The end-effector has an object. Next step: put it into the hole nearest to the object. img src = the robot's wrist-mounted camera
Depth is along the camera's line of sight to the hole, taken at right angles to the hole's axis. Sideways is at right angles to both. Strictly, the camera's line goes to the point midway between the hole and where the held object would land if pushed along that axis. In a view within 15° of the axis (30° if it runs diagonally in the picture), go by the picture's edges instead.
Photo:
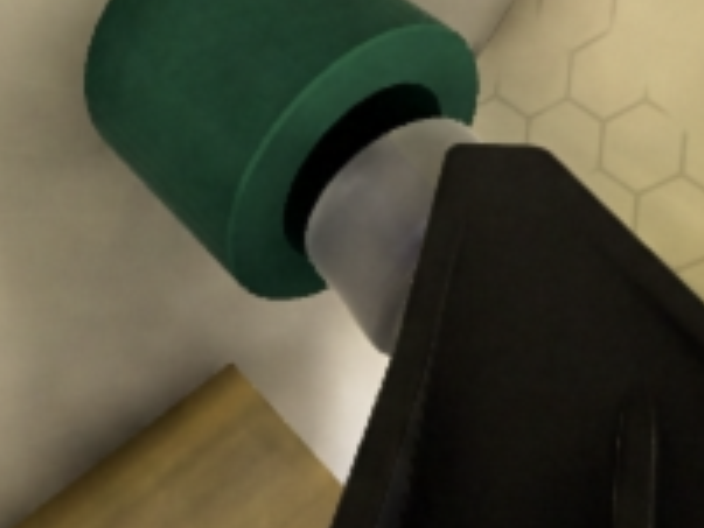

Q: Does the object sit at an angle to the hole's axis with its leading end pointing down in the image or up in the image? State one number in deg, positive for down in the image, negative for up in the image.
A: -7.6

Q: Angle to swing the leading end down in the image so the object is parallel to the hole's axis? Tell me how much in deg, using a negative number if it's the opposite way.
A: +7.6

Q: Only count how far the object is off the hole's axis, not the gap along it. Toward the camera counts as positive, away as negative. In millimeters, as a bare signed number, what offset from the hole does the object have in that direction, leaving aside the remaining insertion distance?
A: -2.0

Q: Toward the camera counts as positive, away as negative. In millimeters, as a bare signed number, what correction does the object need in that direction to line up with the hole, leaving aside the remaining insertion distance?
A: 2.0

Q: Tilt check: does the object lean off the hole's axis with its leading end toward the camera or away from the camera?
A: Away

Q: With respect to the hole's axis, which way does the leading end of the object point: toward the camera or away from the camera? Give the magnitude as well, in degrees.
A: 5.0° away
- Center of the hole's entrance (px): (366,173)
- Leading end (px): (393,198)
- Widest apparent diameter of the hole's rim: 211 px
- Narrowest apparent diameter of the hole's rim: 104 px
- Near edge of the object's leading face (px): (347,158)
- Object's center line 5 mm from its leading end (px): (413,221)
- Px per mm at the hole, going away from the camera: 3.5
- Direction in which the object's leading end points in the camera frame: [-0.56, -0.63, 0.54]
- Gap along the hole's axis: 4.9 mm
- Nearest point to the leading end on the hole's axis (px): (389,192)
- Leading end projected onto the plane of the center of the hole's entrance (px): (370,179)
